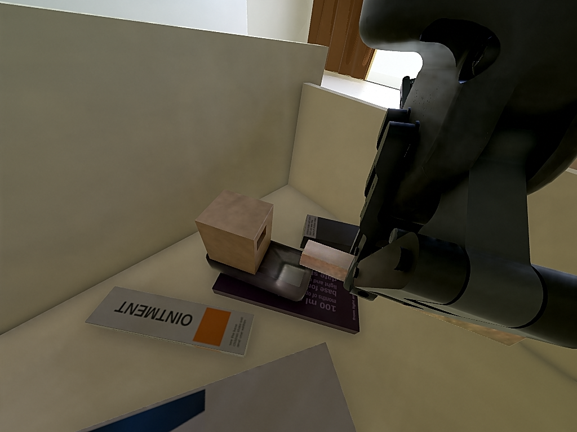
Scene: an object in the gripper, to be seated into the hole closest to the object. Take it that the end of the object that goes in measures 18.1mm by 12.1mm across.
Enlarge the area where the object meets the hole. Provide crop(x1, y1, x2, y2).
crop(220, 170, 380, 330)
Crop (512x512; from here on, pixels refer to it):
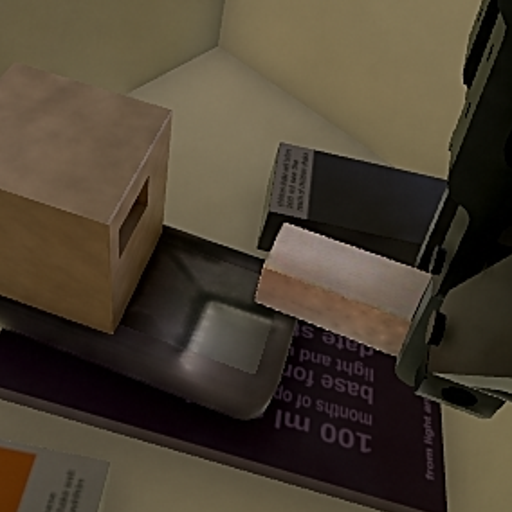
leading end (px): (269, 260)
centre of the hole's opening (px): (134, 216)
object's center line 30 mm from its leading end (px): (390, 306)
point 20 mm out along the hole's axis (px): (208, 241)
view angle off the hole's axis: 77 degrees
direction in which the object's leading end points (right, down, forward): [-0.92, -0.31, 0.23]
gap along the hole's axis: 36 mm
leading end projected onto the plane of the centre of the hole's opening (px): (134, 215)
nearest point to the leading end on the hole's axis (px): (268, 261)
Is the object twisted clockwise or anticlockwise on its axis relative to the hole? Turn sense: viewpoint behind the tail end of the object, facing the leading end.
clockwise
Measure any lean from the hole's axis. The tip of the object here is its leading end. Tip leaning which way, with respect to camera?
Away from the camera.
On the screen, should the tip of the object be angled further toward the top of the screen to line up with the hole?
No
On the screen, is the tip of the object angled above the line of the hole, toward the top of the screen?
Yes
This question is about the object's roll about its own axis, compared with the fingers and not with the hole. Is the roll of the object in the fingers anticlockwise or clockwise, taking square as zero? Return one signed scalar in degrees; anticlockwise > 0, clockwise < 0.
-10
